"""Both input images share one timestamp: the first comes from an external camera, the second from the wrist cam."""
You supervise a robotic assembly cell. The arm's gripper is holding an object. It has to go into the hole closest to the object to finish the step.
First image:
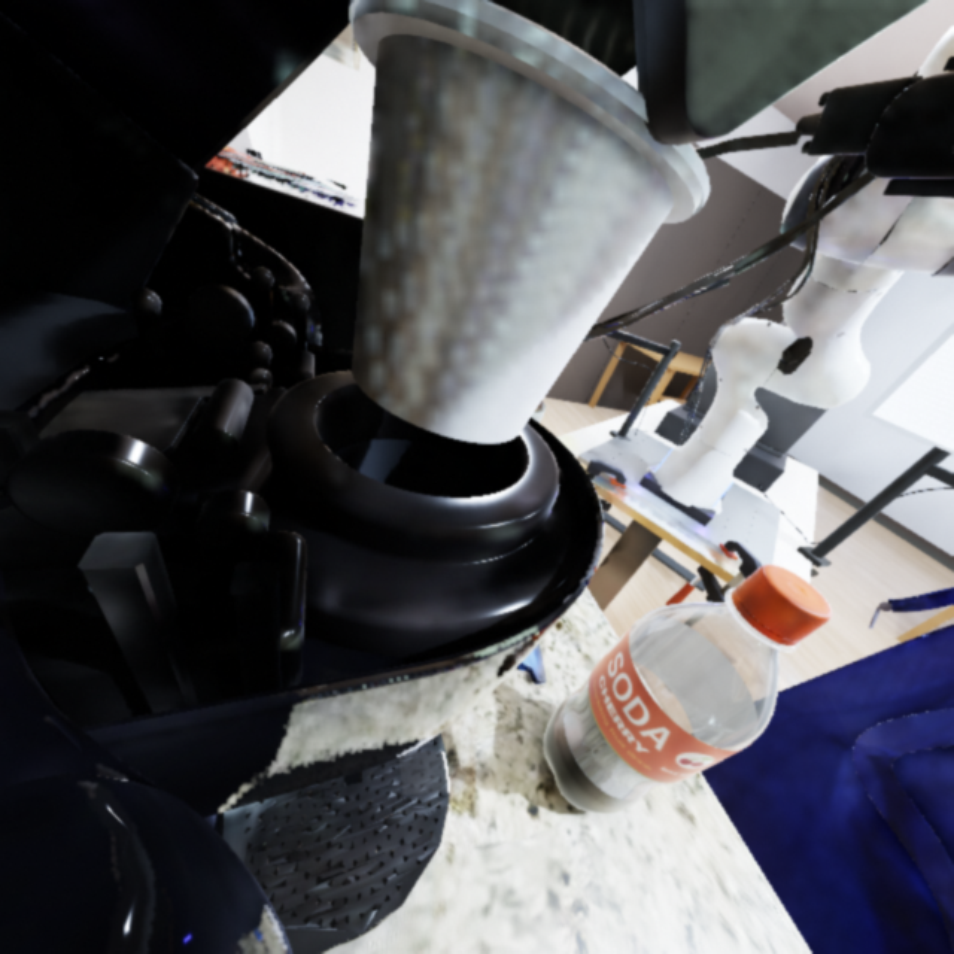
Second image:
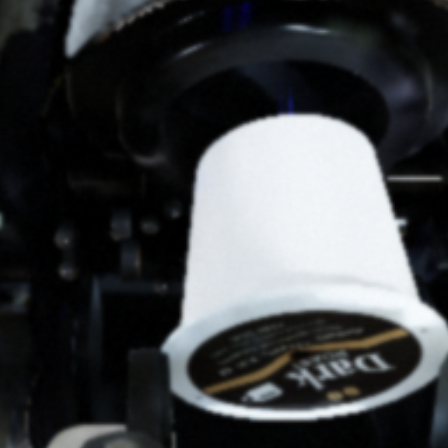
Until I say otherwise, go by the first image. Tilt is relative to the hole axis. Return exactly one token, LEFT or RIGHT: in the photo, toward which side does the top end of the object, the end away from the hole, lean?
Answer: RIGHT

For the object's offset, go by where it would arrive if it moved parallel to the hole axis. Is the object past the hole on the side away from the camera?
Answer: No

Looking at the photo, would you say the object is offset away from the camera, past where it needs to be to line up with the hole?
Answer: No

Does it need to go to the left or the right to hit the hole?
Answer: left

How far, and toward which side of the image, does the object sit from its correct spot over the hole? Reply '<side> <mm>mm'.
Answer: right 0.9mm
